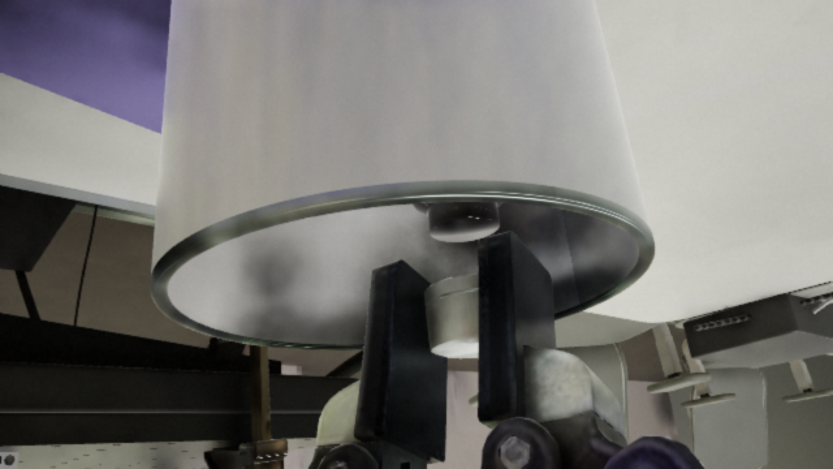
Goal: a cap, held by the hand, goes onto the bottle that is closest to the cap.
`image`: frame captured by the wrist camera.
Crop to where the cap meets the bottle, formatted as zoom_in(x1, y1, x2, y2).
zoom_in(350, 190, 570, 410)
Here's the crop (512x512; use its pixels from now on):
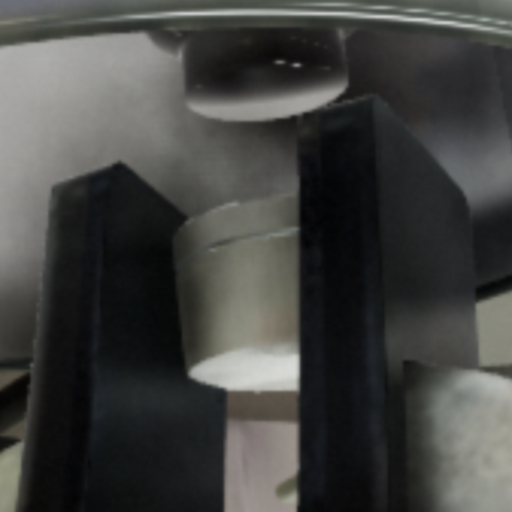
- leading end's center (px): (284, 228)
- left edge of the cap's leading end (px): (172, 241)
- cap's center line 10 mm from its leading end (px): (296, 331)
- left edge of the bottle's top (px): (184, 101)
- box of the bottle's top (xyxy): [186, 57, 347, 120]
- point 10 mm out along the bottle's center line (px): (278, 187)
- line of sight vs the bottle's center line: 68 degrees
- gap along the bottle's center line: 0.0133 m
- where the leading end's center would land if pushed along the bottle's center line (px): (267, 100)

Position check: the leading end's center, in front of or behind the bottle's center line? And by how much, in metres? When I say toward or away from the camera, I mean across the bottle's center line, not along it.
behind, 0.0026 m

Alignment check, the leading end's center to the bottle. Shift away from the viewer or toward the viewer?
toward

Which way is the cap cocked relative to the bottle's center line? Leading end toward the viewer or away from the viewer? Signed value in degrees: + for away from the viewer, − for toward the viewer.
1
